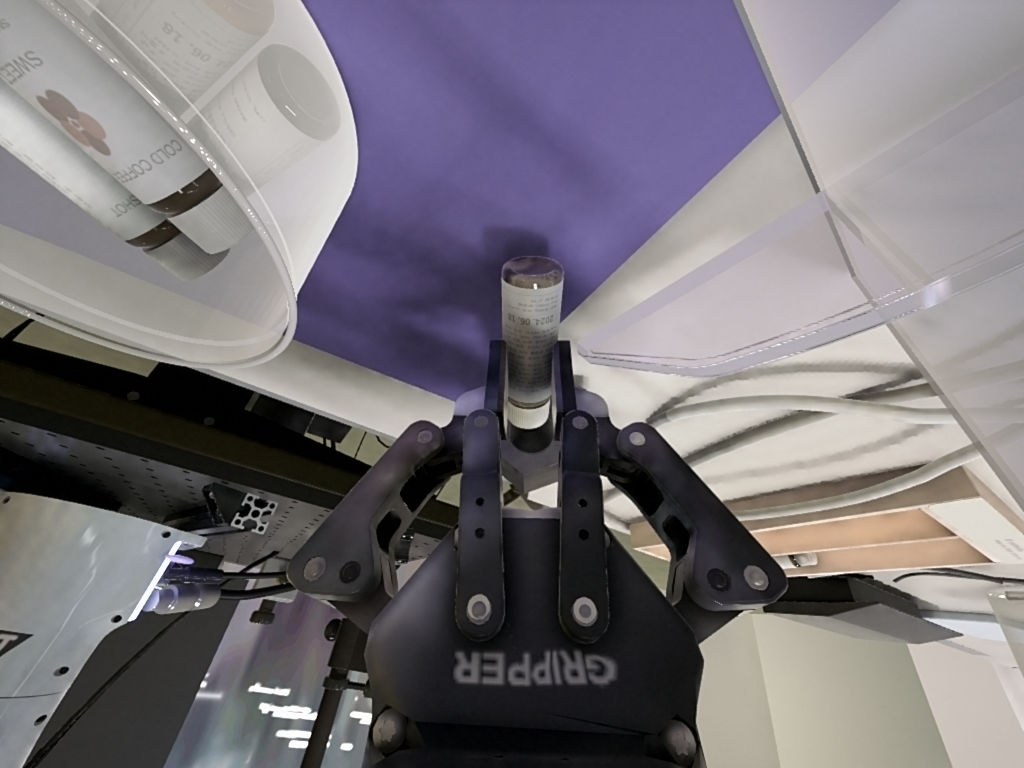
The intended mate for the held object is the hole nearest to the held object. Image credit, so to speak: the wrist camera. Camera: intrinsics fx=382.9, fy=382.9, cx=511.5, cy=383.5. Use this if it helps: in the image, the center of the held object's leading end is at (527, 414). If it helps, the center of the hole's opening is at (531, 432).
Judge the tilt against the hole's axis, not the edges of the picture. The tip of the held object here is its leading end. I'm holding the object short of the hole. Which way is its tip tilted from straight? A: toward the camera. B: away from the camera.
A
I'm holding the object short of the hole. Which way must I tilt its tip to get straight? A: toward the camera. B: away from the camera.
B
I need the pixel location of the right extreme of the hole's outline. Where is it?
(553, 432)
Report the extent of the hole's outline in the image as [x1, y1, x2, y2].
[508, 412, 553, 453]
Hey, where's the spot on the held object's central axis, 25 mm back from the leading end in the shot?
(528, 375)
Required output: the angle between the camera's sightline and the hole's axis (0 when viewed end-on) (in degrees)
27
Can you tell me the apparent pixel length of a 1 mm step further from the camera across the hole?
1.6
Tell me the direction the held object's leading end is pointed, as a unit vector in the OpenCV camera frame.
[0.00, 0.78, 0.63]
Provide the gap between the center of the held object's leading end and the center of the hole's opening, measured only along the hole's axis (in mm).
20
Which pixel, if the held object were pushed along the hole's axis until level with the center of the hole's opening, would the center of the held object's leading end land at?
(527, 432)
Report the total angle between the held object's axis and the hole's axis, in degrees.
17
